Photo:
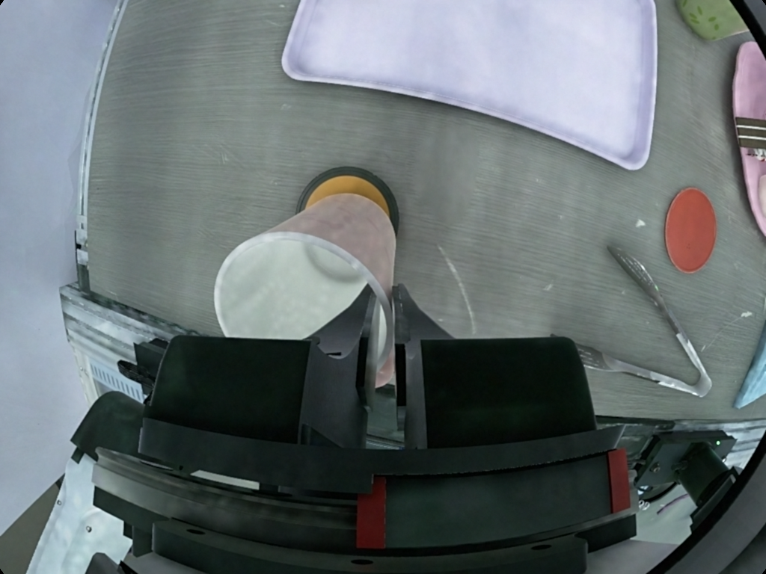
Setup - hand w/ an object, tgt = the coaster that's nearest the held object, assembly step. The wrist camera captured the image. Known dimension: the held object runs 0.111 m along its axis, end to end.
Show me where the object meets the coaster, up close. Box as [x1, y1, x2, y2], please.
[250, 120, 540, 410]
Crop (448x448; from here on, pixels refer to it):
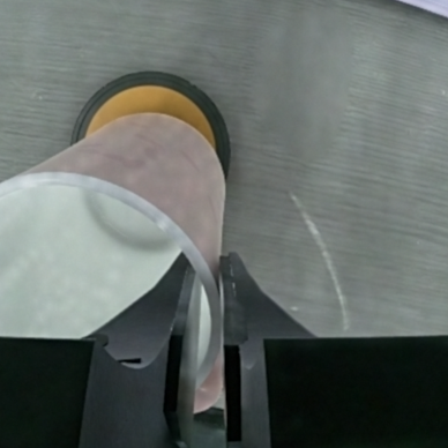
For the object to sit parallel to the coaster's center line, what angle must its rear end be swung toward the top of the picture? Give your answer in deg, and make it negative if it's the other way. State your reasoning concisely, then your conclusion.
Leading end at (152,182)
50 mm back along its center line: (125,226)
If it were straight, that would be at (123,197)
The difference has a component of 29.1 px toward the bottom of the picture
At about 2.61 px/mm, that's 29.1 / 2.61 = 11.1 mm
Its rear end leans asin(11.1 / 50) = 13° that way, so its leading end points toward the top of the picture
Answer: 13
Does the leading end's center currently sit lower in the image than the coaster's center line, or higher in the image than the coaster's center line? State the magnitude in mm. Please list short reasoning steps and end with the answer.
Leading end at (152,182), coaster at (147,153)
Gap along the axis ≈ 17.2 mm
Pushed straight on, it lands at (159,177)
Its miss has a component of 24.3 px toward the bottom of the picture
Scale that way ≈ 1.98 px/mm
Offset = 24.3 / 1.98 = 12.3 mm
Answer: Lower, 12.3 mm
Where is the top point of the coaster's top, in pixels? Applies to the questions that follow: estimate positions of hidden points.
(146,70)
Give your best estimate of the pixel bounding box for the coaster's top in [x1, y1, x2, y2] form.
[69, 70, 230, 234]
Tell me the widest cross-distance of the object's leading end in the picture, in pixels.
141 px
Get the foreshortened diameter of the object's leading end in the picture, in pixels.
130 px
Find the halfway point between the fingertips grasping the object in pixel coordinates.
(210,246)
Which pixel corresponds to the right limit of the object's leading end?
(223,182)
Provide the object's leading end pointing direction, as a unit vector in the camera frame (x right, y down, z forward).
[0.11, -0.47, 0.87]
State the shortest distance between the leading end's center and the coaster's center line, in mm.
13.7 mm
